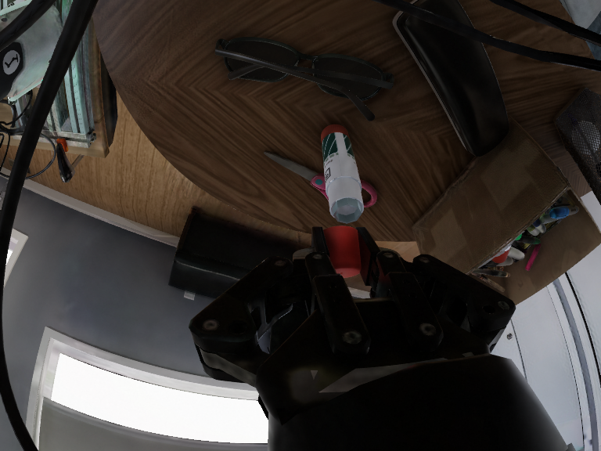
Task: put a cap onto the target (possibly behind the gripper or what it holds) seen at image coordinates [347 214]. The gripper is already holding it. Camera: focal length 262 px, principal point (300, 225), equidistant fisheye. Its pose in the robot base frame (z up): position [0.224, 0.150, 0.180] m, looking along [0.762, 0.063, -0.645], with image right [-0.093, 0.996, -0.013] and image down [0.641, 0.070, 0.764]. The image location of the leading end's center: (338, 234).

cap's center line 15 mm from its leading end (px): (340, 256)
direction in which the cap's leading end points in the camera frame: [-0.02, -0.89, 0.45]
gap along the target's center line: 11 mm
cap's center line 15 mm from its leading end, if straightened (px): (340, 253)
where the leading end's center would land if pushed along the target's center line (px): (337, 222)
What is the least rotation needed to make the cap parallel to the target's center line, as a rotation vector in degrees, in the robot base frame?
[3, -13, 0]
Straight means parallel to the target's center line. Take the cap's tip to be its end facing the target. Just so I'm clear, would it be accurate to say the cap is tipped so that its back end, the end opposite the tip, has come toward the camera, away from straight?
No
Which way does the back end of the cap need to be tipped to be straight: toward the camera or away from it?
The back end needs to be tipped toward the camera.
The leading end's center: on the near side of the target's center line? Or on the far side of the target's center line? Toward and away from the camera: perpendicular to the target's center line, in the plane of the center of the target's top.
far side
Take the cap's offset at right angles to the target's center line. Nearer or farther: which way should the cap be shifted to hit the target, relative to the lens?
Nearer
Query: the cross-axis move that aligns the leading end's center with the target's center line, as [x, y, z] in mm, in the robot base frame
[-8.4, 5.4, 0.0]
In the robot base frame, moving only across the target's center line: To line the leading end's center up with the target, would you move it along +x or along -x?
-x
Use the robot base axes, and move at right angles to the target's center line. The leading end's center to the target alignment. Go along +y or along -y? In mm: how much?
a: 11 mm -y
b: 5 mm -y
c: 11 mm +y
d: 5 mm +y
d
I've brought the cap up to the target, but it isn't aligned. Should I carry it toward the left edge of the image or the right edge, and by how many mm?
The right edge, 8 mm
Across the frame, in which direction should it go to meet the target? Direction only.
right
